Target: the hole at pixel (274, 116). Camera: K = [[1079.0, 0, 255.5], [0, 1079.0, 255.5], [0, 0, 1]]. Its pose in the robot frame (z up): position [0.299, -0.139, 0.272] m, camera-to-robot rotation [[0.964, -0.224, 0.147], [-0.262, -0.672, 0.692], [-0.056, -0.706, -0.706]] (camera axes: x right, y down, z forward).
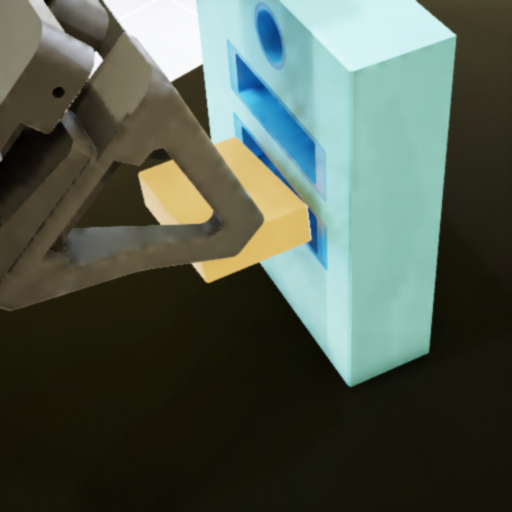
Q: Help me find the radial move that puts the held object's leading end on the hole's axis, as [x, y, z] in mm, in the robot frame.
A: [-0.9, 4.4, 21.7]

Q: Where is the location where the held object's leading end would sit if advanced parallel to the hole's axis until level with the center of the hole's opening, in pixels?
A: (284, 181)

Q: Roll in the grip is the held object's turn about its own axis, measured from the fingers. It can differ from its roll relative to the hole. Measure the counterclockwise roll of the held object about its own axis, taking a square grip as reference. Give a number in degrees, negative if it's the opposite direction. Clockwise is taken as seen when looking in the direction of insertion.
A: 7.8

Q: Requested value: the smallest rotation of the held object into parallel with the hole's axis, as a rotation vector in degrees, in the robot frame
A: [0, 1, -1]

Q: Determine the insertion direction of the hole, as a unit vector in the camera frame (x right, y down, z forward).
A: [0.90, -0.35, 0.28]

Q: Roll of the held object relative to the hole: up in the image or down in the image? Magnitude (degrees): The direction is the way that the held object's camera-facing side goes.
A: Up, 8.7°

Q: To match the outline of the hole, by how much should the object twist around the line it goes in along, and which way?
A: Clockwise, 8.7°.

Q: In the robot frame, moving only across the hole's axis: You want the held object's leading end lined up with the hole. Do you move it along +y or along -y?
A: +y

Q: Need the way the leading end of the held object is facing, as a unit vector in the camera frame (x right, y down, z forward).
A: [0.89, -0.36, 0.28]

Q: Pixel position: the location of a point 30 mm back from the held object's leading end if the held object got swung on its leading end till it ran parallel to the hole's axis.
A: (182, 219)

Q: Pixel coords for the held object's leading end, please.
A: (272, 185)

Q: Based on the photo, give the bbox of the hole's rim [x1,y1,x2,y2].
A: [235, 52, 316, 186]

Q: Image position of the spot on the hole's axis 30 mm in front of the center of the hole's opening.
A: (180, 149)

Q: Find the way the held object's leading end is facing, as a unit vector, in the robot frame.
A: [0.98, 0.21, 0.01]

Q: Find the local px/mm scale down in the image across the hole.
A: 3.4

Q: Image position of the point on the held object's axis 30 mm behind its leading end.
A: (182, 221)

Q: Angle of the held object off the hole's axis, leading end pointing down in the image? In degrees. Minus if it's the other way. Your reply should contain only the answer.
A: -0.9

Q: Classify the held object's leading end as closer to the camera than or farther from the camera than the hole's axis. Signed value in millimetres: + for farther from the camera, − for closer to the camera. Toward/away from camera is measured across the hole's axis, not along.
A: 11.3

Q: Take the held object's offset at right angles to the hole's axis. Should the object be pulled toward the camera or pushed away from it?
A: pulled
